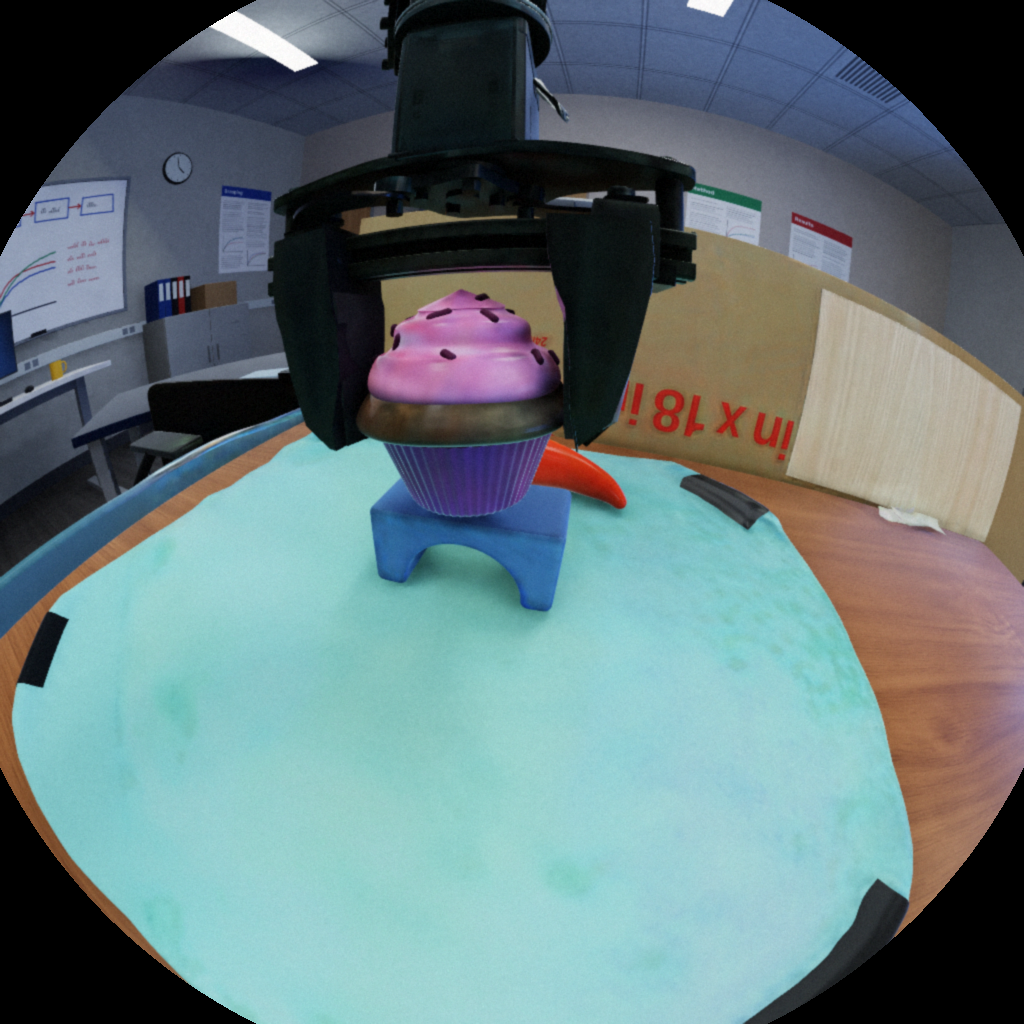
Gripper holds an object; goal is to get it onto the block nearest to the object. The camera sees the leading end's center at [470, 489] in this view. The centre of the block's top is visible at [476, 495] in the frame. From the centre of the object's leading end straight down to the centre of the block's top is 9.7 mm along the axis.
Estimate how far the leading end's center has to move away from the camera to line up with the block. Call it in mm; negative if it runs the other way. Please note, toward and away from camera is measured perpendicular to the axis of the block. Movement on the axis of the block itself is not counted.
15
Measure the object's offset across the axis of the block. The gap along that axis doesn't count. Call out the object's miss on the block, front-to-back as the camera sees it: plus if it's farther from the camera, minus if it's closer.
-15 mm
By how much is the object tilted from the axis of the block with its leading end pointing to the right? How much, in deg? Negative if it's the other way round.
4
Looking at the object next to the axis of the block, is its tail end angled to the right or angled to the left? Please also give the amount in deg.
4 degrees left
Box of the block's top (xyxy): [370, 465, 571, 537]
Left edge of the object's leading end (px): [411, 492]
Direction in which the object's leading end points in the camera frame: [0.00, 0.86, 0.51]
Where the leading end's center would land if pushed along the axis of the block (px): [469, 520]
